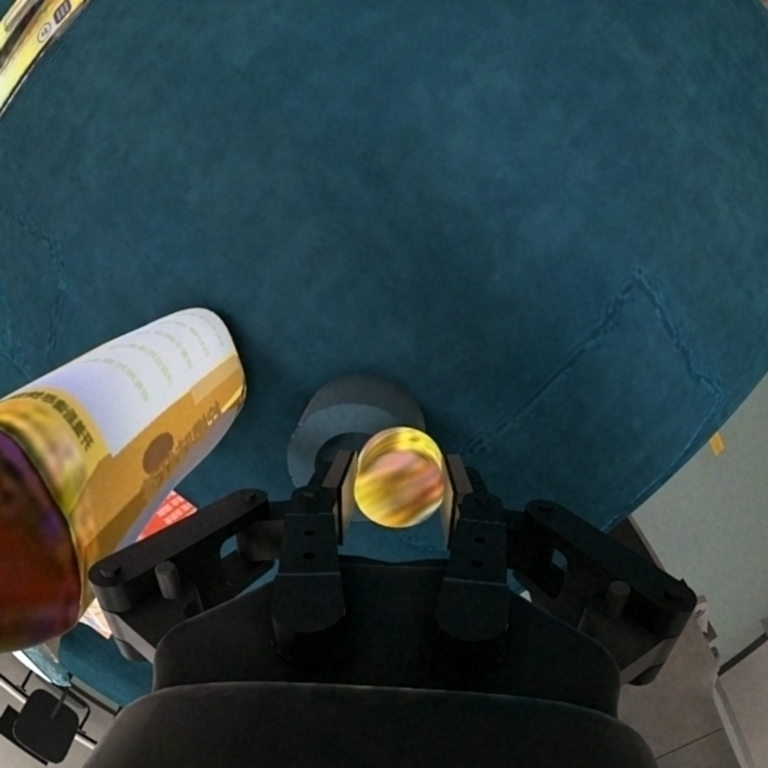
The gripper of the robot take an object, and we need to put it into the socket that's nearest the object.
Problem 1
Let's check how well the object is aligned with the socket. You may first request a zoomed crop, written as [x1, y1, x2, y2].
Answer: [290, 280, 560, 550]
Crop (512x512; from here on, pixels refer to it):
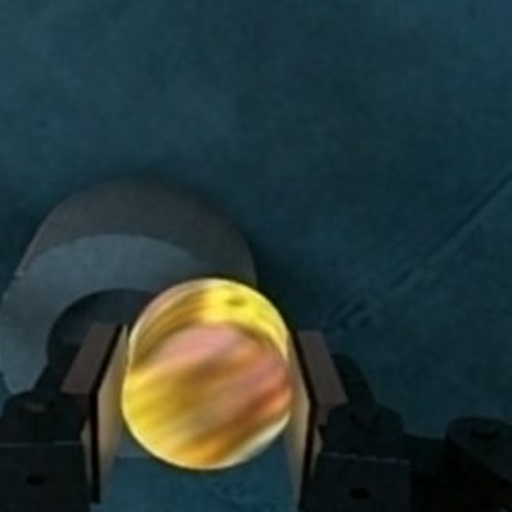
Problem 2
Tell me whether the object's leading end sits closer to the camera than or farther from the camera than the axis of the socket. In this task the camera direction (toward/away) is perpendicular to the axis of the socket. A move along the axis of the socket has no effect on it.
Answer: Closer
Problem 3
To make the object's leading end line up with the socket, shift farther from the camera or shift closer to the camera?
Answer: Farther
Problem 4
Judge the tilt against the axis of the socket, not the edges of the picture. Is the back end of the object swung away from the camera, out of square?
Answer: No
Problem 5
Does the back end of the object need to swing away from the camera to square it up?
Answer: Yes
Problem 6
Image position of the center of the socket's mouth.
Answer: (124, 358)
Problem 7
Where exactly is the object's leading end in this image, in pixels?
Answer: (208, 350)
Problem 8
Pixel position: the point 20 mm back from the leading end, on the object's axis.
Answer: (205, 398)
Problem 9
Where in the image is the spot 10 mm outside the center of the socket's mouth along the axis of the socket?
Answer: (119, 382)
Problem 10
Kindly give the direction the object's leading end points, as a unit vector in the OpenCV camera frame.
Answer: [0.07, -0.29, 0.96]
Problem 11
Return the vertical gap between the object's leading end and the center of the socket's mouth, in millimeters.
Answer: 13 mm
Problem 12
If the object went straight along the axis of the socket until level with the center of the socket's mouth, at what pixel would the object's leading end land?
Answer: (209, 319)
